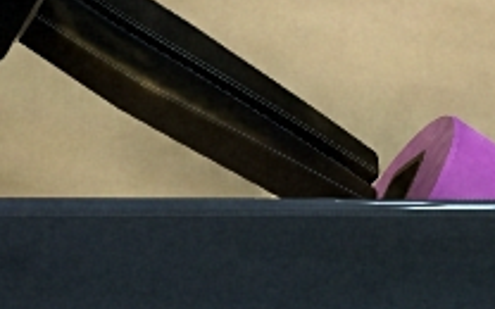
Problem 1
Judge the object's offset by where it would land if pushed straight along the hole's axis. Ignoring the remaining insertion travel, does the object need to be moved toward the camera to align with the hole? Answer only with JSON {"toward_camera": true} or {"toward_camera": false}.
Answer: {"toward_camera": true}
